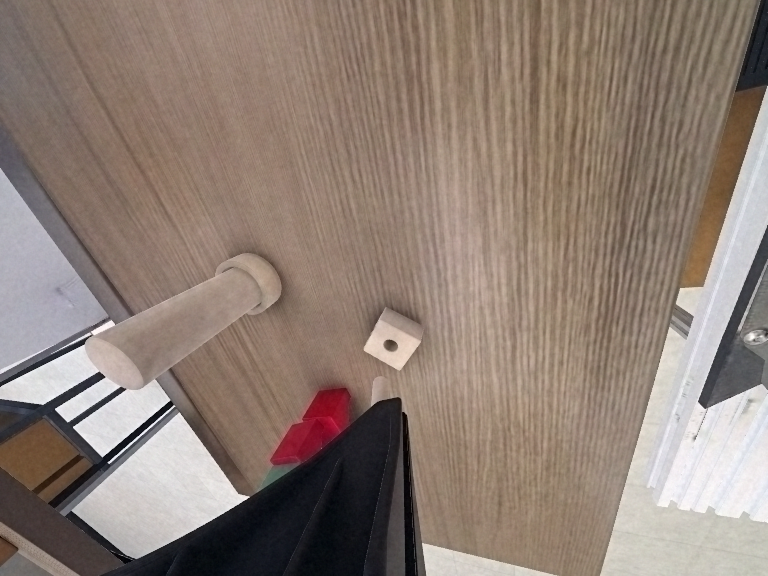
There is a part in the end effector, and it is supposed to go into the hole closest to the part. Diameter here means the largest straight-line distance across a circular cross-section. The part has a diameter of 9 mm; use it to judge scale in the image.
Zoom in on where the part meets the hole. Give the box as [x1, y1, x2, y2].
[330, 310, 430, 410]
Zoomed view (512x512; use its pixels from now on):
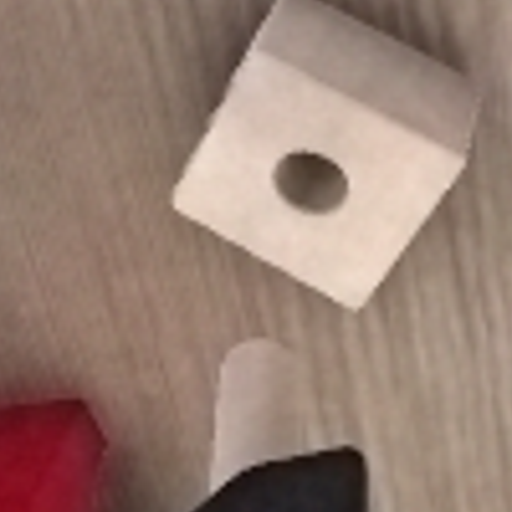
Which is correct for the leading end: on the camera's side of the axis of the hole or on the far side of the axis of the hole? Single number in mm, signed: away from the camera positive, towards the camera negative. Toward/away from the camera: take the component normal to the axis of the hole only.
7.5
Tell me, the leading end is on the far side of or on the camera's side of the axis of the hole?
Far side
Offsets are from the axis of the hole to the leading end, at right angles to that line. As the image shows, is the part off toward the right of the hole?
Yes
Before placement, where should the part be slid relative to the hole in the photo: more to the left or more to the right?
It should be slid more to the left.
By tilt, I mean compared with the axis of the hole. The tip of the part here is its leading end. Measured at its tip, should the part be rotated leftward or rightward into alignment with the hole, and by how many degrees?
Rightward, 12°
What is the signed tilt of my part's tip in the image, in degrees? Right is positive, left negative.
-12°
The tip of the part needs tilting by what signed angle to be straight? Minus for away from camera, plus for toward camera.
+9°
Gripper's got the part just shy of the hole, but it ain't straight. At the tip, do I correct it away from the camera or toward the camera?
Toward
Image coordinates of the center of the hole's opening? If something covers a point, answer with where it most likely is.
(309, 184)
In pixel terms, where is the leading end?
(261, 370)
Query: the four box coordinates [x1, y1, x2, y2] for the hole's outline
[272, 153, 346, 214]
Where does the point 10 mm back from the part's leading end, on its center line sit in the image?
(257, 436)
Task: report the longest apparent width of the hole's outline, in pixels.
77
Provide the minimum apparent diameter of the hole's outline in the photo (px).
58
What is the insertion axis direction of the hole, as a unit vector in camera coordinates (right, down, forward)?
[0.26, -0.44, 0.86]
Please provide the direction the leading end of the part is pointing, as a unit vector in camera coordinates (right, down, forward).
[0.02, -0.36, 0.93]
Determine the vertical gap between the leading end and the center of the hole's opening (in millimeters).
23.0
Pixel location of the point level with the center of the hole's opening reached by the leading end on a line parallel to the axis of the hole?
(309, 233)
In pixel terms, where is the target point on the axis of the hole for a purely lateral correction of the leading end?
(259, 317)
